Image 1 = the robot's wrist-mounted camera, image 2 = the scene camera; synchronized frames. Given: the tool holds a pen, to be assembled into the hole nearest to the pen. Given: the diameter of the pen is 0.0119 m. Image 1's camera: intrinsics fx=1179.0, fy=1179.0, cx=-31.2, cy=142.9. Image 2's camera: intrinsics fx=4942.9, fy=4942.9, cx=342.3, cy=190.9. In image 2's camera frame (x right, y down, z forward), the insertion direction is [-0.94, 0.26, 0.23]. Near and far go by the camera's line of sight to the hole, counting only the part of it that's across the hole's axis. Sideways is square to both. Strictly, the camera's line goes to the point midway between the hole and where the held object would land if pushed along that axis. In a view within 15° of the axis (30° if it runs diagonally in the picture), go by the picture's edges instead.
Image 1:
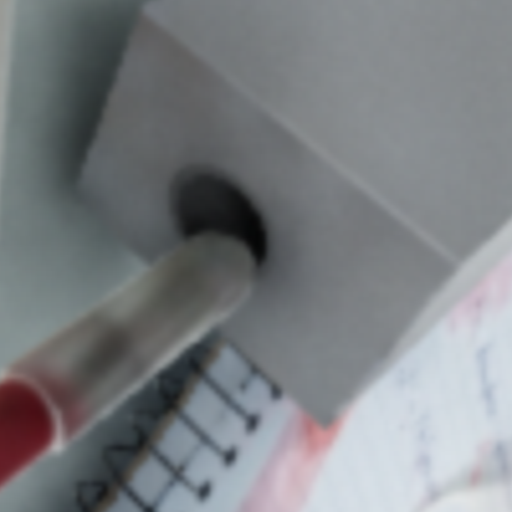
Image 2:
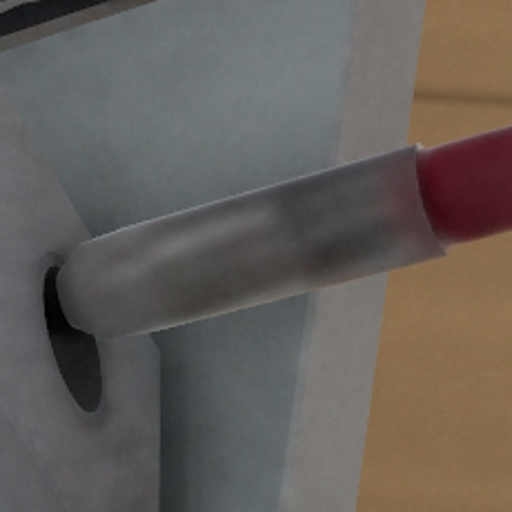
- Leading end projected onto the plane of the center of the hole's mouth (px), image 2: (56, 302)
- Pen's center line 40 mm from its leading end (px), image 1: (36, 406)
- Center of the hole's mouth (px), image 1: (220, 223)
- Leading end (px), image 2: (62, 300)

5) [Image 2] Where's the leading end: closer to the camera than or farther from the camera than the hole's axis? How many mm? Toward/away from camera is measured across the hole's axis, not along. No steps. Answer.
Closer, 2.2 mm

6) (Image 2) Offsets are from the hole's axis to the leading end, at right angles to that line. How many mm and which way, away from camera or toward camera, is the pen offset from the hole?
2.2 mm toward the camera.
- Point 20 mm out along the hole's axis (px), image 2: (252, 289)
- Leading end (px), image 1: (238, 252)
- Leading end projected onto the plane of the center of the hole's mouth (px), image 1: (241, 250)
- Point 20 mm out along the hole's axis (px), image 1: (126, 293)
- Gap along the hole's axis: 0.7 mm
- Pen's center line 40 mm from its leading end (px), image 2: (427, 200)

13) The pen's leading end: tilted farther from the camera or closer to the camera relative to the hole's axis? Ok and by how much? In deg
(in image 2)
Closer, 0.3°
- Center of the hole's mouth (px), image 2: (72, 339)
